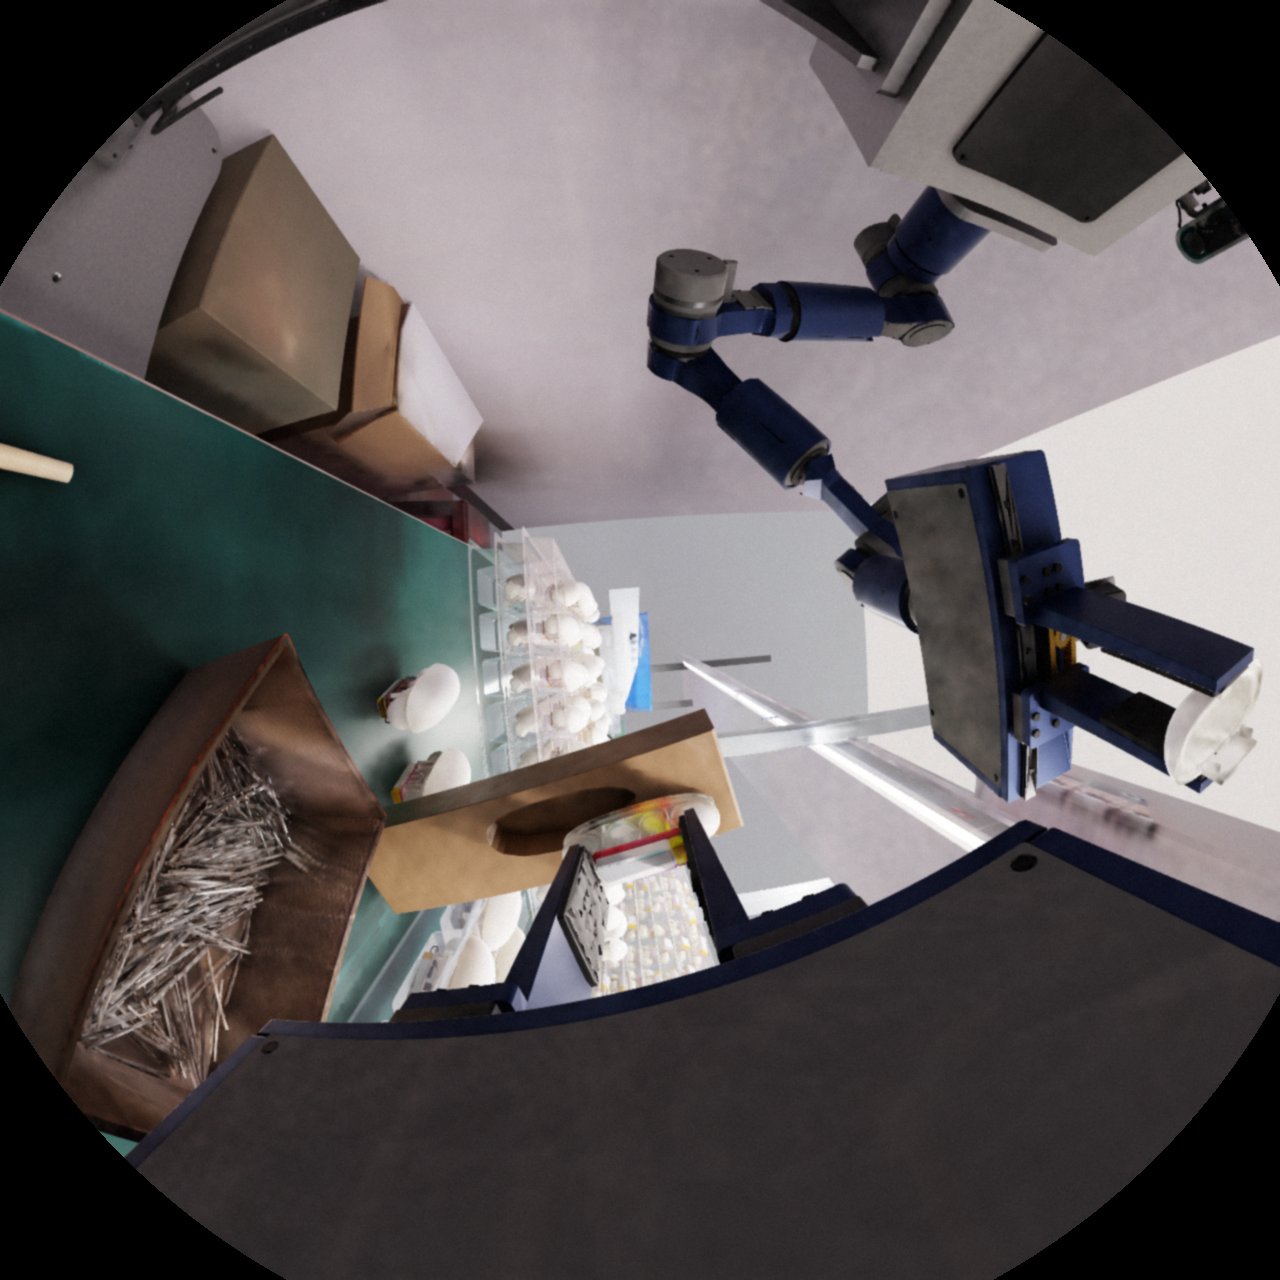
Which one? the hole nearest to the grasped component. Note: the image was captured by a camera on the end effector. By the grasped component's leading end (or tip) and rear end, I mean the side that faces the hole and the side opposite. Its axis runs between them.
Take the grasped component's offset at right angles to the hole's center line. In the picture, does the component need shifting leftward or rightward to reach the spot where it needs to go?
It needs shifting leftward.

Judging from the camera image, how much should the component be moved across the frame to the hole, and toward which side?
29.3 mm toward the left
